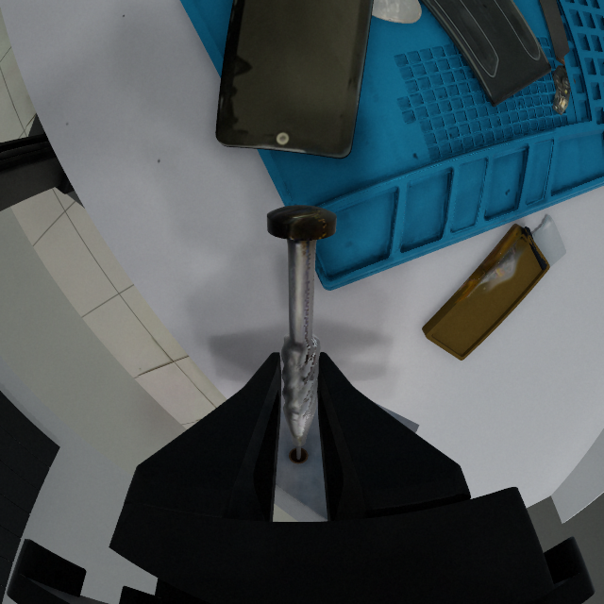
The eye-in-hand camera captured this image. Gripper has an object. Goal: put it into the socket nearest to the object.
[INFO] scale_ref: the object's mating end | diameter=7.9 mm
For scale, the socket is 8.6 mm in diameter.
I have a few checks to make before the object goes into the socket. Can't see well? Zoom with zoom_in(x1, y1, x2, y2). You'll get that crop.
zoom_in(240, 390, 340, 490)
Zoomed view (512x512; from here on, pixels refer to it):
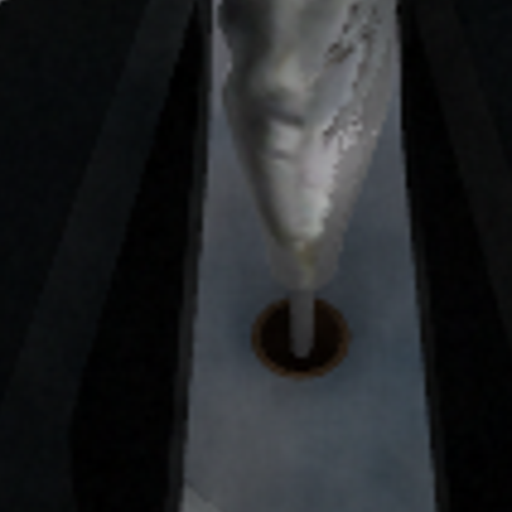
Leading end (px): (302, 348)
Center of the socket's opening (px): (300, 337)
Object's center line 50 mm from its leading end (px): (303, 62)
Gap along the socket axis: 0.0007 m
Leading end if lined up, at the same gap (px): (300, 334)
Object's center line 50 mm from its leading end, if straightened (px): (303, 61)
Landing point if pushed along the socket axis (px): (302, 351)
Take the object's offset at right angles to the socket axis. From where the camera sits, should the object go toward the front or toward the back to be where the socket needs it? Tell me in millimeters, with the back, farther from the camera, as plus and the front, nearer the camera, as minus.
+1.8 mm
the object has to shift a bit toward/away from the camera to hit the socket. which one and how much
away, 1.8 mm
